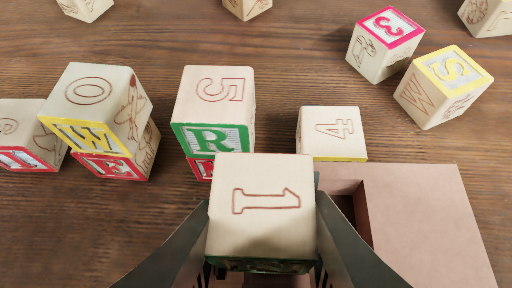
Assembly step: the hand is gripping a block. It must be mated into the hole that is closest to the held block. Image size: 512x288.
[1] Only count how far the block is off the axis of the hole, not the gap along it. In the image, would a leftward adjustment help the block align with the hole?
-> No
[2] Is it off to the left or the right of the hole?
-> left
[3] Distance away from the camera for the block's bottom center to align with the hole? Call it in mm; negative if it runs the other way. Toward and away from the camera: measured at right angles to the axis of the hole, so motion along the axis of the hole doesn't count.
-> 10.0
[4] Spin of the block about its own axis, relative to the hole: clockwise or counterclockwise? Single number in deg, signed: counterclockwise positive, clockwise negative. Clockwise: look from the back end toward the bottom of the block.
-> -1
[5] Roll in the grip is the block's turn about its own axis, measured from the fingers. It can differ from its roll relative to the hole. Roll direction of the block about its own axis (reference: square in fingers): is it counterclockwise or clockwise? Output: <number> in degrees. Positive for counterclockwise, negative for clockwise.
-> -3
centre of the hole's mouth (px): (322, 222)
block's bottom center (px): (262, 228)
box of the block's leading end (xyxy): [217, 187, 305, 275]
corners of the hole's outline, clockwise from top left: (275, 177), (363, 179), (378, 276), (275, 272)
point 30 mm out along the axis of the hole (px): (339, 194)
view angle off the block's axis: 14°
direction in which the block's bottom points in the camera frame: [0.03, 0.50, 0.87]
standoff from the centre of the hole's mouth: 4.3 mm
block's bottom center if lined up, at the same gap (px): (324, 219)
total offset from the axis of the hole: 22.5 mm
